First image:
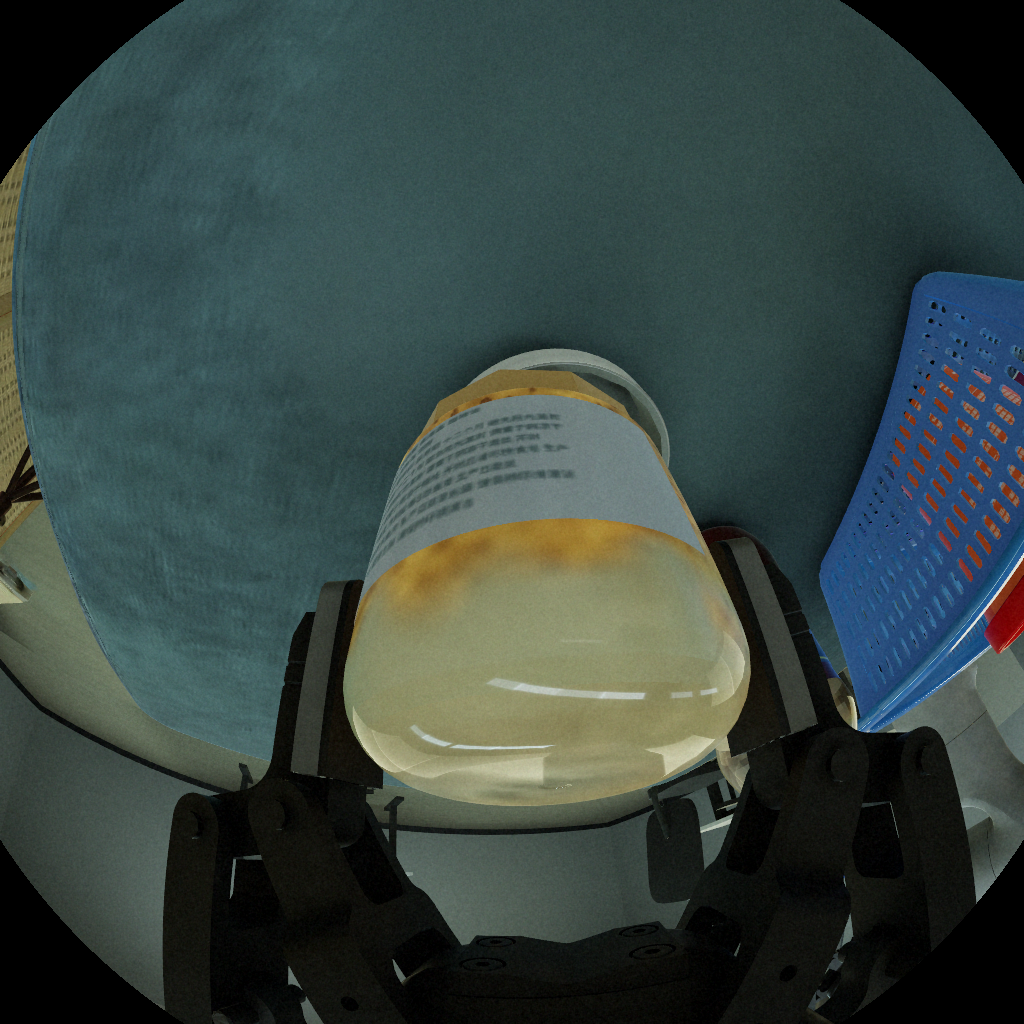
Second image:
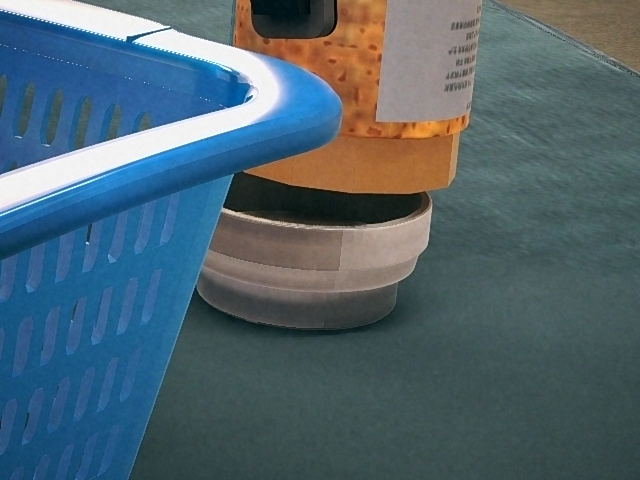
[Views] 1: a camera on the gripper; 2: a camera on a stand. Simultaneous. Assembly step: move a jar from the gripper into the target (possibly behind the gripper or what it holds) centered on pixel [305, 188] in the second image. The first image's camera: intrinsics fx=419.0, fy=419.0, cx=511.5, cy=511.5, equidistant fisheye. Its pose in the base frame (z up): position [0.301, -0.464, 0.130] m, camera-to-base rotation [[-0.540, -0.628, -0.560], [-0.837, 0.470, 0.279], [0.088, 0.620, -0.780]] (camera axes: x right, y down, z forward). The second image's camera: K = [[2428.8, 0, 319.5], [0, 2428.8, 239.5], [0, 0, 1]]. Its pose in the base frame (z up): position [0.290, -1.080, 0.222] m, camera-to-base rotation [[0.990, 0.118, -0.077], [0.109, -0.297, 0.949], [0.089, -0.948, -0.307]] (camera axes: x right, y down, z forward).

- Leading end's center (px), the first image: (528, 477)
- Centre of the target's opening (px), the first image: (557, 478)
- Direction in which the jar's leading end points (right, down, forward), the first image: [-0.03, -0.66, 0.75]
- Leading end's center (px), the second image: (341, 167)
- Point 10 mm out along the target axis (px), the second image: (308, 153)
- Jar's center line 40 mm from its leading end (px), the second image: (355, 23)
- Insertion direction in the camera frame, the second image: [-0.09, 0.95, 0.31]
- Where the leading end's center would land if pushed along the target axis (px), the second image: (339, 187)
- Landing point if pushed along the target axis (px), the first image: (525, 465)
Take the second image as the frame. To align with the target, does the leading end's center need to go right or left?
Left
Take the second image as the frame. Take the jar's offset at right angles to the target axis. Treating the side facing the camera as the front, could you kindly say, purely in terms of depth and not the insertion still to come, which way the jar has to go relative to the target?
Toward the front
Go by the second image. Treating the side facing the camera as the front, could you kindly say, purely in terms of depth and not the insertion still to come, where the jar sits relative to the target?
Behind it
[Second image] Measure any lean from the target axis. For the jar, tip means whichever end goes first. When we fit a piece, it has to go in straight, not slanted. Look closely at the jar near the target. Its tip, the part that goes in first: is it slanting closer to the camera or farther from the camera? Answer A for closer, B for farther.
A
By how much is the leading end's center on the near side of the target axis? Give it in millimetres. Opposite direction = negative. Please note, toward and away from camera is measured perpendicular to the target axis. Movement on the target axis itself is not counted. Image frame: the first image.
7
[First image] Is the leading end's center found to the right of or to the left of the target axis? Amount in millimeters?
Left, 8 mm
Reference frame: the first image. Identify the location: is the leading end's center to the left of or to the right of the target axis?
Left
